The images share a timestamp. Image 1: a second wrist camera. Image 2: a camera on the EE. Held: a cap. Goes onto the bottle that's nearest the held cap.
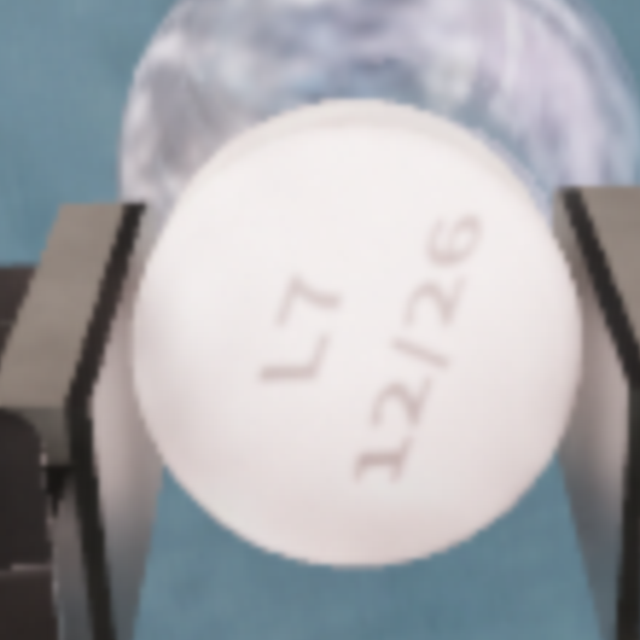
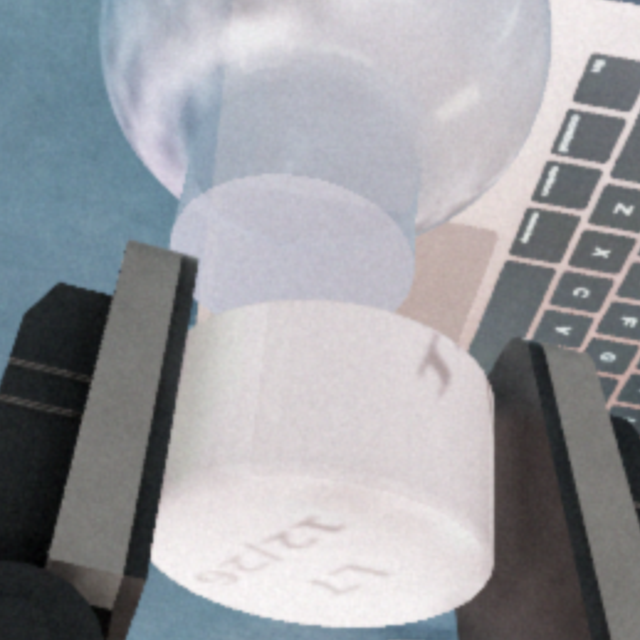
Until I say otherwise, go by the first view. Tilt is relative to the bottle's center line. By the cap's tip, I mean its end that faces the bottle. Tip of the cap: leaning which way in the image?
Right
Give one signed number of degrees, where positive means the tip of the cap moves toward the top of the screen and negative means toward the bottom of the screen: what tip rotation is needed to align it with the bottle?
3.7
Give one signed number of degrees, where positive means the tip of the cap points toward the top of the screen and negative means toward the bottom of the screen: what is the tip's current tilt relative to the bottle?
-3.7
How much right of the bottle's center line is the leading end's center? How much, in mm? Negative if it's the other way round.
-5.7
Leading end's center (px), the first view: [355, 304]
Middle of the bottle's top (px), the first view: [411, 264]
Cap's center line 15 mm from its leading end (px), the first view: [358, 342]
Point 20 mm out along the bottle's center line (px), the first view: [433, 322]
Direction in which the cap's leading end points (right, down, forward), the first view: [0.04, -0.13, 0.99]
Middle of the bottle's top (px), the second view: [290, 263]
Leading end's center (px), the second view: [325, 395]
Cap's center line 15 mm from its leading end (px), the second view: [311, 539]
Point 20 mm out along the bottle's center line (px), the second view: [264, 421]
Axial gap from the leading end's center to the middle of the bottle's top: 15.0 mm
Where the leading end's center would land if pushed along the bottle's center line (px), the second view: [340, 280]
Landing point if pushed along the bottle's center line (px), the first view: [346, 262]
